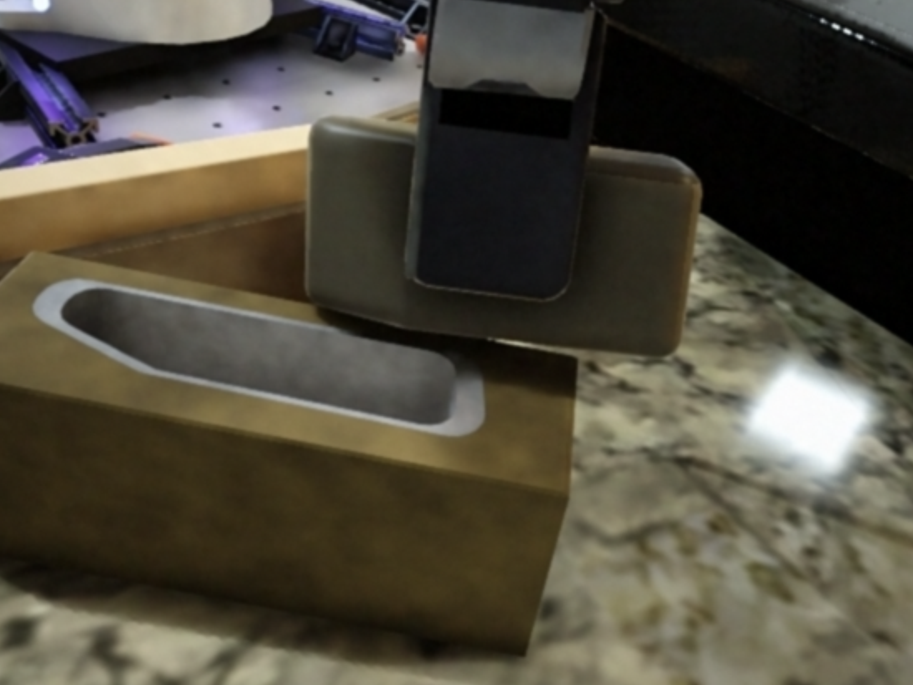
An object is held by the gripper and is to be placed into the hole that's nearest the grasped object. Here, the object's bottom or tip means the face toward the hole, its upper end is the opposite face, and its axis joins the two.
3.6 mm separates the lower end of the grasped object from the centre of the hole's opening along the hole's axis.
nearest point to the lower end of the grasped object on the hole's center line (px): [258, 332]
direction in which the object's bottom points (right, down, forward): [-0.10, 0.95, 0.29]

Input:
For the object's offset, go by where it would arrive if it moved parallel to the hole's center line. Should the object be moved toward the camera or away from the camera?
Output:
toward the camera

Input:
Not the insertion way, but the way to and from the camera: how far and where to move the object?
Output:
7 mm closer to the camera
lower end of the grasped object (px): [487, 327]
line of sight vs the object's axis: 69°
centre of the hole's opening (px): [257, 353]
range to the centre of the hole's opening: 13.6 cm

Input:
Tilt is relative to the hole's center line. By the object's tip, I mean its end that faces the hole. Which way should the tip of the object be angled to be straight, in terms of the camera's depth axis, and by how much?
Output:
Away from the camera, 15°

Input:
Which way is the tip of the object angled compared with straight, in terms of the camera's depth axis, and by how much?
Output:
Toward the camera, 15°

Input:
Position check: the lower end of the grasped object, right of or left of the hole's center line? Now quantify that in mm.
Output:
31 mm right

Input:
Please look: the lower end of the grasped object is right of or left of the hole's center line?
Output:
right
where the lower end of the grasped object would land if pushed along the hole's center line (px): [483, 347]
